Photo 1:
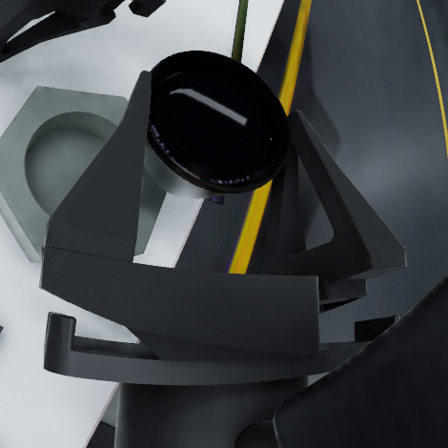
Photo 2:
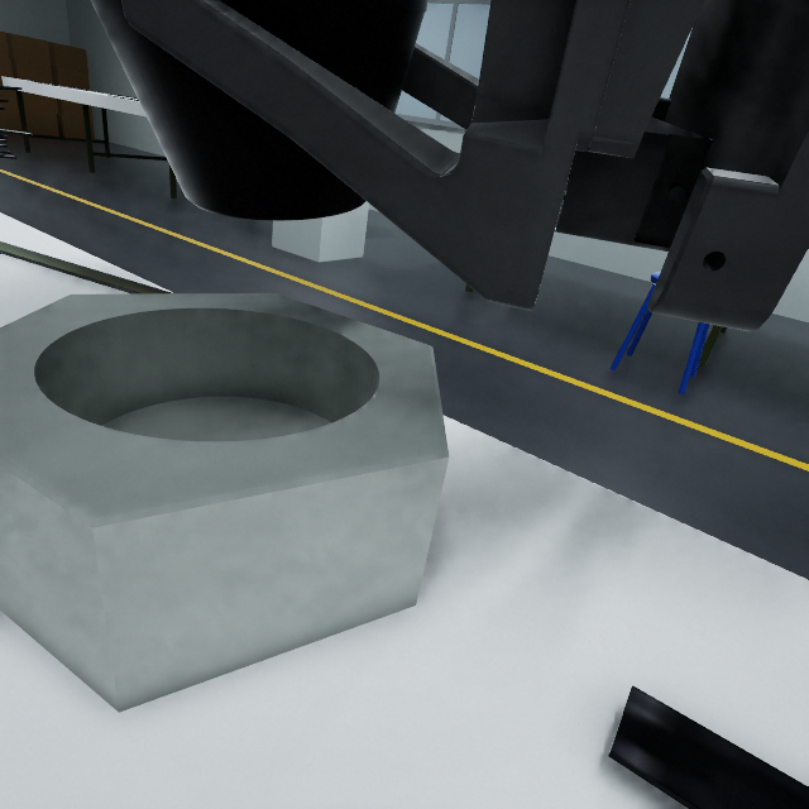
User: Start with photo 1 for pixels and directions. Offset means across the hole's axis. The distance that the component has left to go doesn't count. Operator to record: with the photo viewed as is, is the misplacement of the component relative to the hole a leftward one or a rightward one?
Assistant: Rightward

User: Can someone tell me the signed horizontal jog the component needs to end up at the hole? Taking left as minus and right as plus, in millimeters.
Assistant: -40.4 mm

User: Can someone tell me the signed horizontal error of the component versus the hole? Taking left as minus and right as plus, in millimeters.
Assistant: +40.4 mm

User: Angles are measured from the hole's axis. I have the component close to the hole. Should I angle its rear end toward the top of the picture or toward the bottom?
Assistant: Bottom

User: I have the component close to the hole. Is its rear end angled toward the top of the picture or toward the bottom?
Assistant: Top

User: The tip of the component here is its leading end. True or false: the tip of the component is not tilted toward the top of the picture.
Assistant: True

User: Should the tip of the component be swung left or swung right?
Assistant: It should be swung left.

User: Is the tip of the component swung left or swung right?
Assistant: It's swung right.
